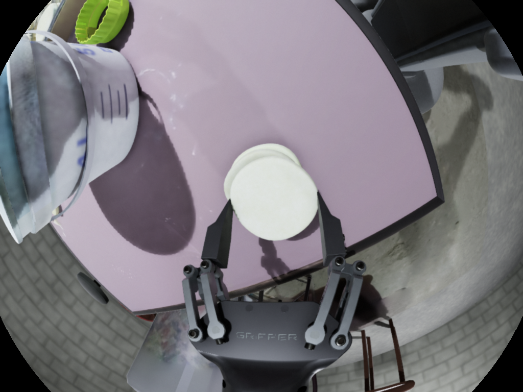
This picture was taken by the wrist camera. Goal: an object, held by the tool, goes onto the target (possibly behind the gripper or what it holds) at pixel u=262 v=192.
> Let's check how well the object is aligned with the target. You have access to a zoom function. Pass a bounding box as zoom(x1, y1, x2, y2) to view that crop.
zoom(160, 100, 340, 280)
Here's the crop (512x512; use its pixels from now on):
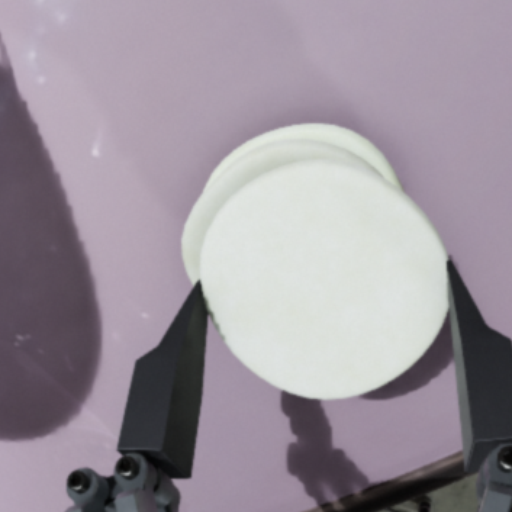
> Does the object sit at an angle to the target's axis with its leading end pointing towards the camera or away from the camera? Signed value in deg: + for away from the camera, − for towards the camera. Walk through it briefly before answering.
If it were straight, the object would be seen about 28° from end-on
It's seen about 20° from end-on
Its rear end leans 28 - 20 = 8° towards the camera, so its leading end points away from the camera
Answer: 8
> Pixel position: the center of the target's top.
(291, 261)
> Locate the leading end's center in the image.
(324, 280)
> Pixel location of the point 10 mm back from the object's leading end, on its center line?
(322, 292)
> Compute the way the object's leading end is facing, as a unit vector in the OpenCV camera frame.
[0.14, -0.32, 0.94]
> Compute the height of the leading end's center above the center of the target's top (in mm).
8.6 mm
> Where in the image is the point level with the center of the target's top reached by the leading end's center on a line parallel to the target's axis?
(327, 267)
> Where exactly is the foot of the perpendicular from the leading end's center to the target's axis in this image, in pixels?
(286, 274)
